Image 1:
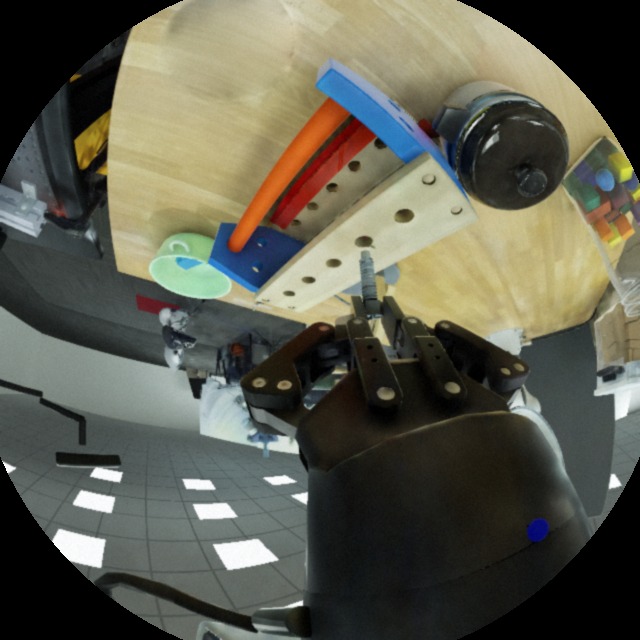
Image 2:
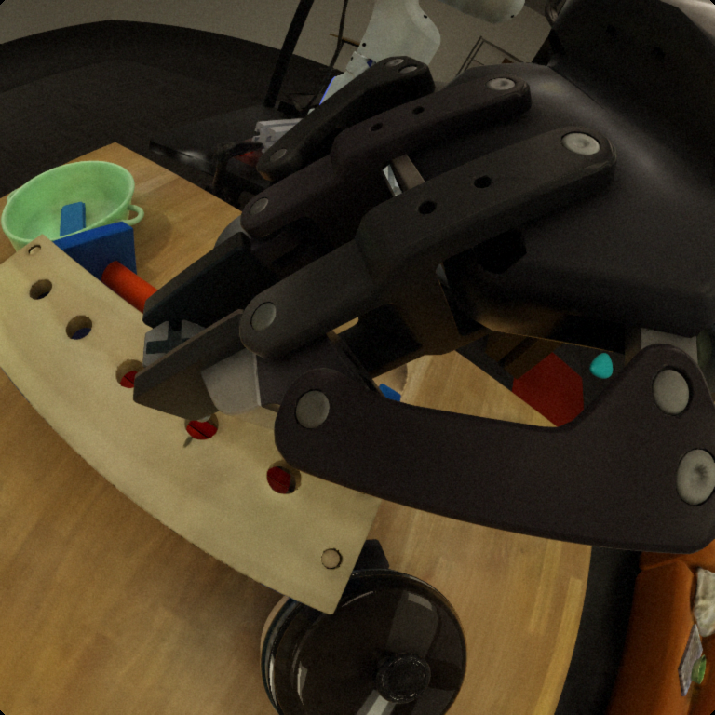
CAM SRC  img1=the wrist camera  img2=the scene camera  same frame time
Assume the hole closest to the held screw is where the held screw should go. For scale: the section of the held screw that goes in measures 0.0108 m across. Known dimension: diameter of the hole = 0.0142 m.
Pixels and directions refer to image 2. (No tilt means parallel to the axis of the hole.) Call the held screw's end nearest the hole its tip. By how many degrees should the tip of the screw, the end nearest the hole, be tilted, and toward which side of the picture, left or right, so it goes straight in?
9° to the left
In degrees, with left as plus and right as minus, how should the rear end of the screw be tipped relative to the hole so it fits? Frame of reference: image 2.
-9°
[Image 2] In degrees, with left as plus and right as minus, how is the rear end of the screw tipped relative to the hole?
+9°
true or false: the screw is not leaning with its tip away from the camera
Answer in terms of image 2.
false
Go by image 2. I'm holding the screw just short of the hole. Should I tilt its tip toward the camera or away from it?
Toward the camera.
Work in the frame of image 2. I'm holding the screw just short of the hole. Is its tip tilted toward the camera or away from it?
Away from the camera.
